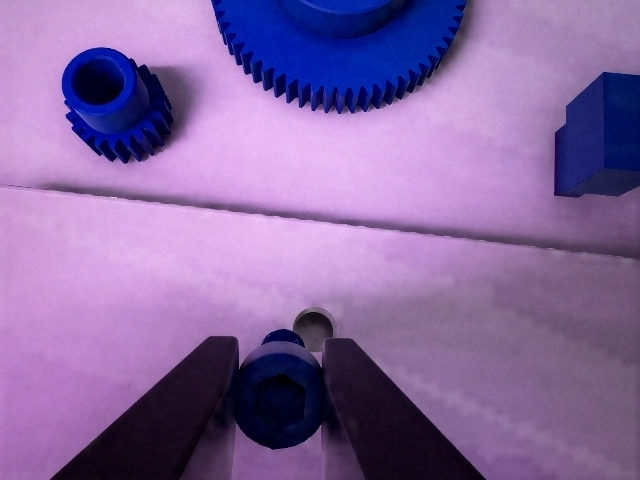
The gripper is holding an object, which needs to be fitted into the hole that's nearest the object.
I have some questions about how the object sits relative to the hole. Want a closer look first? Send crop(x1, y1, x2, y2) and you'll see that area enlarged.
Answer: crop(200, 260, 370, 430)
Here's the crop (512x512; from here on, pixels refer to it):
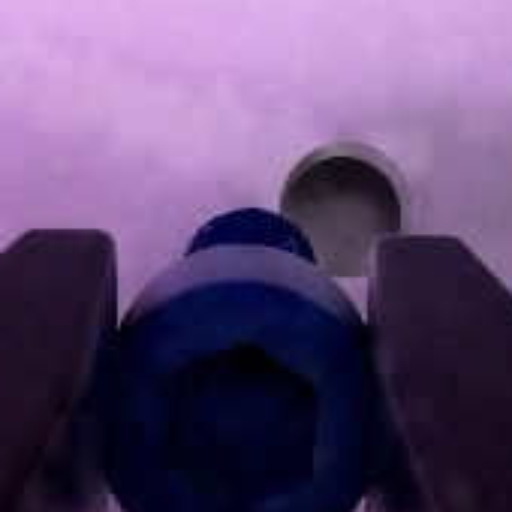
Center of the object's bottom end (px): (249, 274)
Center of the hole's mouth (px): (347, 209)
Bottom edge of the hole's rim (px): (347, 276)
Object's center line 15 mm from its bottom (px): (242, 340)
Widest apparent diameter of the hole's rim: 134 px
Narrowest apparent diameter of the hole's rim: 130 px
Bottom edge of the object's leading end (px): (248, 343)
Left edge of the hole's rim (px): (280, 208)
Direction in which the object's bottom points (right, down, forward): [-0.04, -0.03, 1.00]
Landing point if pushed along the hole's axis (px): (254, 274)
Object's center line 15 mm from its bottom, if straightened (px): (240, 274)

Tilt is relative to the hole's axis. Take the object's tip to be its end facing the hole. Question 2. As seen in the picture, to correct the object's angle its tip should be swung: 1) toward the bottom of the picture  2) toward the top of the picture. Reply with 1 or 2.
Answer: 1

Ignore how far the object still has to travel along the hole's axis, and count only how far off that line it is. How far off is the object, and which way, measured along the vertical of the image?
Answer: 4.4 mm toward the bottom

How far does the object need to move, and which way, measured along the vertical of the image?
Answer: 4.4 mm toward the top

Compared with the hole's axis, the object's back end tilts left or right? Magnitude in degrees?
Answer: 0 degrees
